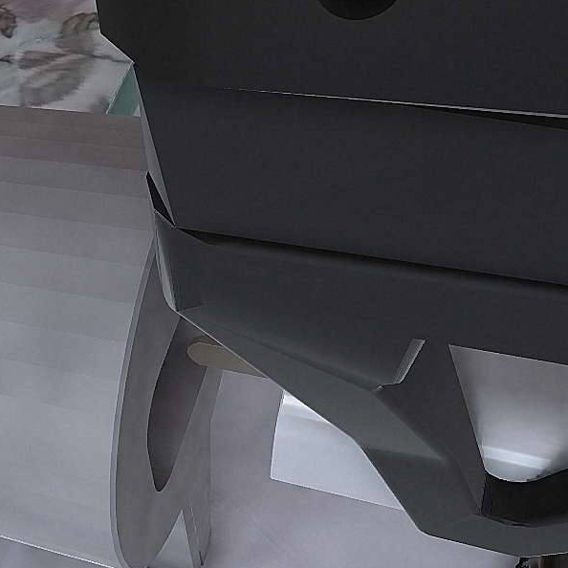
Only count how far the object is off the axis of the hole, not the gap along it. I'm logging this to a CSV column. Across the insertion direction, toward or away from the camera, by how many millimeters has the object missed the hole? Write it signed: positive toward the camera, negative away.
14

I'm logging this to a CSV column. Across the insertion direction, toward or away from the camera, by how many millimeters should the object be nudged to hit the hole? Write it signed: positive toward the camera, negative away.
-14

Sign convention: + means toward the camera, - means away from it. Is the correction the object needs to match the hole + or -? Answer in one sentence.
The correction is -.

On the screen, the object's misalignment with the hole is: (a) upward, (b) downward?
(a) upward

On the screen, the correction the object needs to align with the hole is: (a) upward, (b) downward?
(b) downward
